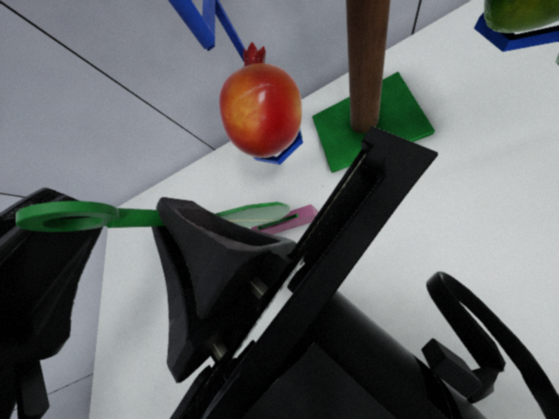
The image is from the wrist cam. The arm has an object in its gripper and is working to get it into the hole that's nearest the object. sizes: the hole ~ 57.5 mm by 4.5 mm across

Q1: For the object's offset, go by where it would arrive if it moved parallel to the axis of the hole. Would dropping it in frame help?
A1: Yes
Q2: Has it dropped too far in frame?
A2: No
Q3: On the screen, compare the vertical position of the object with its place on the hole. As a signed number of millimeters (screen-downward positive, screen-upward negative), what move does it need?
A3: +4.6 mm
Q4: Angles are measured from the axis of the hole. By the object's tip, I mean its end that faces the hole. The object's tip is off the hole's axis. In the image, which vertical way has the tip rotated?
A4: Up
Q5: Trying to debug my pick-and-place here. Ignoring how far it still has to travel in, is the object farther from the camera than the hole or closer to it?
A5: Closer
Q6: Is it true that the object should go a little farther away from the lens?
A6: Yes
